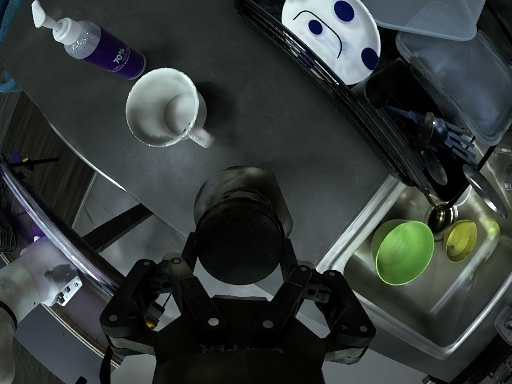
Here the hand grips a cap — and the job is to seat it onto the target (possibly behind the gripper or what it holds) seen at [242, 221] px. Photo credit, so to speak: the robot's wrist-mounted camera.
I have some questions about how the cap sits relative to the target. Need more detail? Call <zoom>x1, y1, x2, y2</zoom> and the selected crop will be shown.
<zoom>140, 160, 310, 330</zoom>
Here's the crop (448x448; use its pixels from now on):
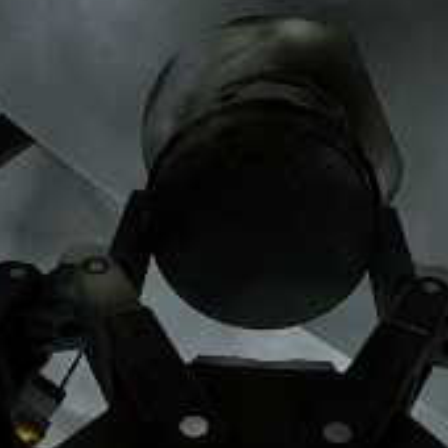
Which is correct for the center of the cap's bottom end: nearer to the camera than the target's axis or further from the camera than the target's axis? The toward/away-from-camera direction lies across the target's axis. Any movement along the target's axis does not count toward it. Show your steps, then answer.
Leading end at [262, 210], target at [269, 161]
Gap along the axis ≈ 38.7 mm
Pushed straight on, it lands at [271, 171]
Its miss has a component of 9.2 px further from the camera
Scale that way ≈ 2.57 px/mm
Offset = 9.2 / 2.57 = 3.6 mm
So: further
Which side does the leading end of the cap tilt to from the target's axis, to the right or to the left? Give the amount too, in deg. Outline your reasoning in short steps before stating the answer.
Leading end at [262, 210]
10 mm back along its center line: [262, 224]
If it were straight, that would be at [259, 223]
The difference has a component of 2.8 px to the right
At about 3.34 px/mm, that's 2.8 / 3.34 = 0.8 mm
Its rear end leans asin(0.8 / 10) = 5° that way, so its leading end points to the left
So: left, 5°
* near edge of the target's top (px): [288, 78]
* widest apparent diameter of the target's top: 171 px
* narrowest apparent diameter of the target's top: 159 px
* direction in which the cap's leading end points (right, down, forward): [-0.06, -0.22, 0.97]
